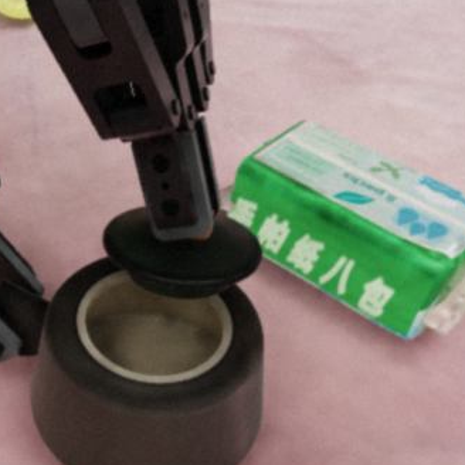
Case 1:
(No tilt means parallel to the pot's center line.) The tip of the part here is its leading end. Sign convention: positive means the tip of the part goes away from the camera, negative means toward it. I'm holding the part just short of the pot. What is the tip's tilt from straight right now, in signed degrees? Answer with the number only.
-13

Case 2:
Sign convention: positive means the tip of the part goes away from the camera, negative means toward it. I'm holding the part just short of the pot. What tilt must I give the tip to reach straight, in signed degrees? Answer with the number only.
13

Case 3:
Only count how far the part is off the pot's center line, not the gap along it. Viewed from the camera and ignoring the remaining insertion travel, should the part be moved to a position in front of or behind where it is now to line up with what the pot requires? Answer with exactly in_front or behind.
in_front

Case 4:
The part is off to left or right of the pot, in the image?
Right

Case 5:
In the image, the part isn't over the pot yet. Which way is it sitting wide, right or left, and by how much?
Right, 7 mm

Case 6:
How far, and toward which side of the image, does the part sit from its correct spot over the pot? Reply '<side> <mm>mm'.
right 7mm
